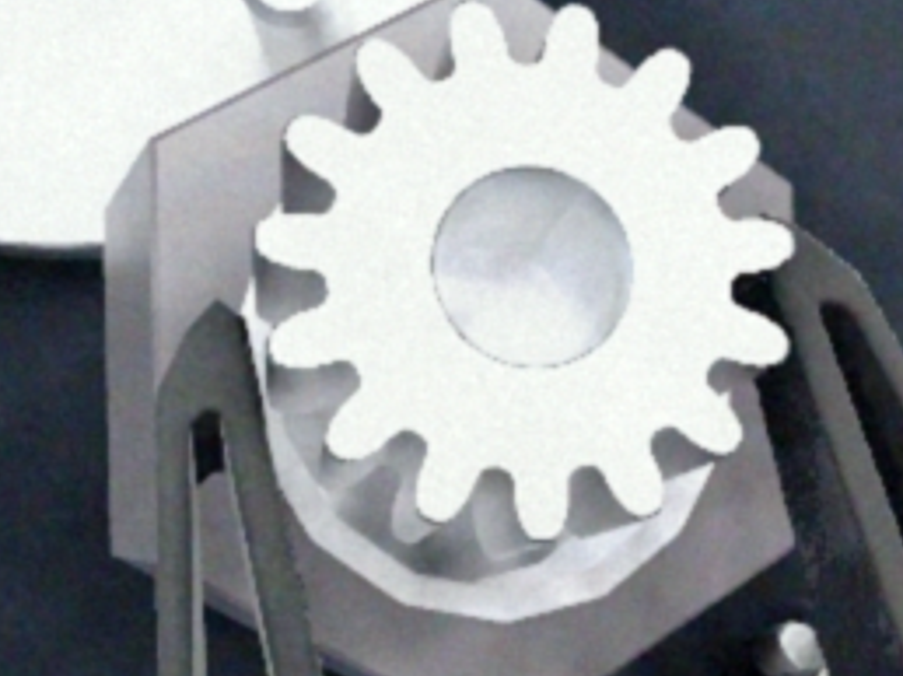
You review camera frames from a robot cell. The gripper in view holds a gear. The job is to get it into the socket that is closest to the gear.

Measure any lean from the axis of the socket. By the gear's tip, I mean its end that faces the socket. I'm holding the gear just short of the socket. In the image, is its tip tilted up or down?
Down
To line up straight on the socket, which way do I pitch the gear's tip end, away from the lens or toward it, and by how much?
Toward the lens, 10.0°
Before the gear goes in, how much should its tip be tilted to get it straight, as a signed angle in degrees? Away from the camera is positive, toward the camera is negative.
-10.0°
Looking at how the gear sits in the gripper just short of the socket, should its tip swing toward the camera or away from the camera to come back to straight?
Its tip should swing 10.0° toward the camera.
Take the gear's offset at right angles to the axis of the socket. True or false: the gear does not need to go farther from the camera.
False
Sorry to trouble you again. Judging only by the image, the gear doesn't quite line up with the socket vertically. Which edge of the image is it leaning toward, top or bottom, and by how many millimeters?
Top, 3.1 mm
